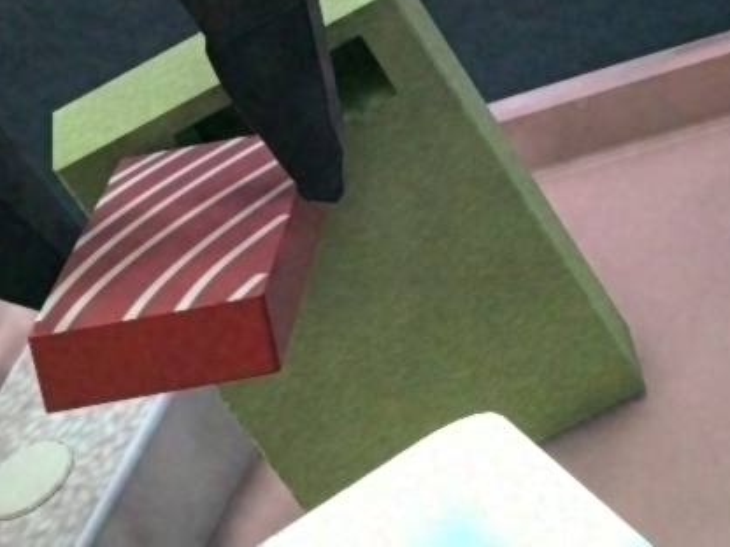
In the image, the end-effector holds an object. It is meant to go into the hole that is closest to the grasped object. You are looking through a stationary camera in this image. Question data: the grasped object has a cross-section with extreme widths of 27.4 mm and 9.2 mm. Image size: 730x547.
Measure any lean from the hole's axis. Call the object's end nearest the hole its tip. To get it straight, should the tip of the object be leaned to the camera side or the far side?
Lean it 16° to the camera side.

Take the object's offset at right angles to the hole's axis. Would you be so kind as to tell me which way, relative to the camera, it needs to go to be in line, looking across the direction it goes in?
Toward the camera

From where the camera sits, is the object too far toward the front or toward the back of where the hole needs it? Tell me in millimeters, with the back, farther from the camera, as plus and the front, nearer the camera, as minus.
+6.0 mm

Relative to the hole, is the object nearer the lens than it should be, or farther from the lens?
Farther

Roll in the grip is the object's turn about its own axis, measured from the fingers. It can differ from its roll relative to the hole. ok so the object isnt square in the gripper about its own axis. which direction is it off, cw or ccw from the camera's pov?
cw

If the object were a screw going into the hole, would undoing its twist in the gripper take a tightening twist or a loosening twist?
It would take a loosening twist of 18 degrees.

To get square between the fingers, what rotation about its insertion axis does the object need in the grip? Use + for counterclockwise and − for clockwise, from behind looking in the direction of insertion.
18°

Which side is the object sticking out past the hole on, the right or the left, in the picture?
left

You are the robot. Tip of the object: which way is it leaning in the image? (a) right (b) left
a

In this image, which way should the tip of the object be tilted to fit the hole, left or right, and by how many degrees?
Left, 8 degrees

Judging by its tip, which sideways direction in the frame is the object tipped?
Right

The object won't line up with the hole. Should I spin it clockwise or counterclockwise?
Spin it 17° counterclockwise.
